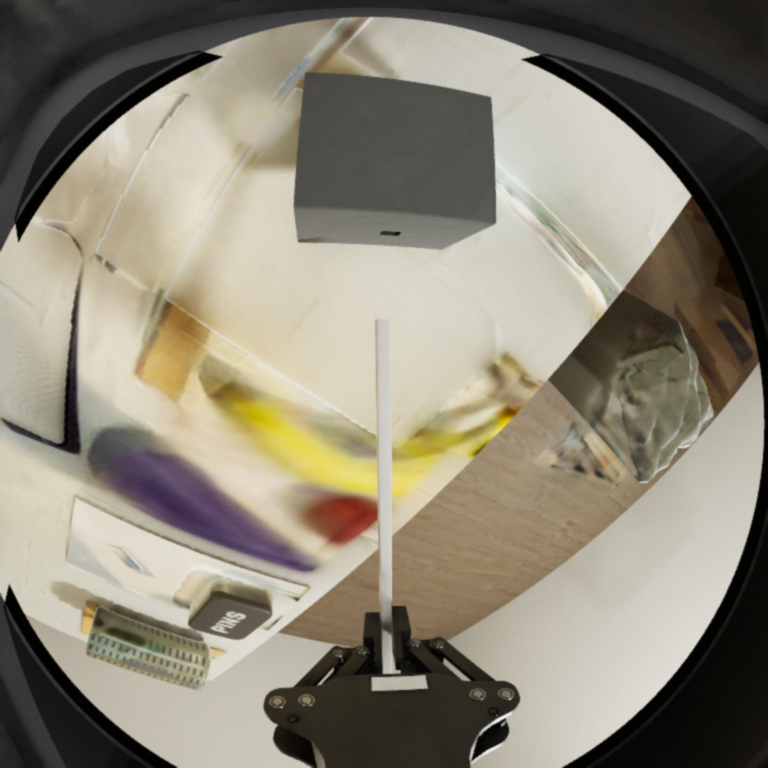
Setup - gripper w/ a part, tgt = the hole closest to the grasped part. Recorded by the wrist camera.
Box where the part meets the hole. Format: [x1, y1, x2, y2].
[260, 190, 490, 420]
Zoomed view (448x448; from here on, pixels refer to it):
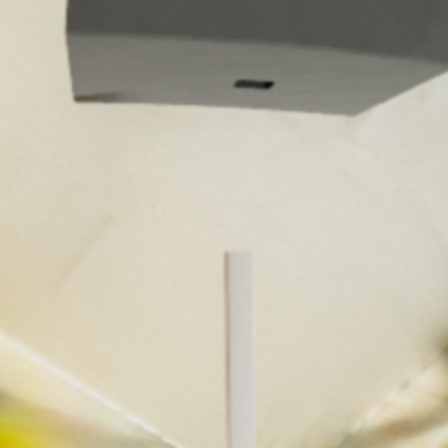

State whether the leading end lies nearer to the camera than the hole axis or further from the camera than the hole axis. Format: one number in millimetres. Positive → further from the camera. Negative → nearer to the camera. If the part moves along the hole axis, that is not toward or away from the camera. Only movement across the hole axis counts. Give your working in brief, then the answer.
Leading end at (238, 251), hole at (253, 84)
Gap along the axis ≈ 34.3 mm
Pushed straight in, it lands at (243, 76)
Its miss has a component of 8.3 px nearer to the camera
Scale that way ≈ 1.13 px/mm
Offset = 8.3 / 1.13 = 7.3 mm
Answer: -7.3

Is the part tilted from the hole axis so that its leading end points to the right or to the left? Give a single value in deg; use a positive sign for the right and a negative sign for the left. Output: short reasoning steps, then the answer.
Leading end at (238, 251)
30 mm back along its center line: (240, 406)
If it were straight, that would be at (235, 406)
The difference has a component of 5.2 px to the right
At about 5.13 px/mm, that's 5.2 / 5.13 = 1.0 mm
Its rear end leans asin(1.0 / 30) = 2° that way, so its leading end points to the left
Answer: -2

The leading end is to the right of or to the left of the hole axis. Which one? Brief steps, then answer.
Leading end at (238, 251), hole at (253, 84)
Gap along the axis ≈ 34.3 mm
Pushed straight in, it lands at (243, 76)
Its miss has a component of 10.7 px to the left
Scale that way ≈ 5.09 px/mm
Offset = 10.7 / 5.09 = 2.1 mm
Answer: left

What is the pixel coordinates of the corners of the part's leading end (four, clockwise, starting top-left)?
(223, 251), (226, 251), (254, 251), (251, 251)

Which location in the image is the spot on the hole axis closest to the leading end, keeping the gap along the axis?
(249, 252)
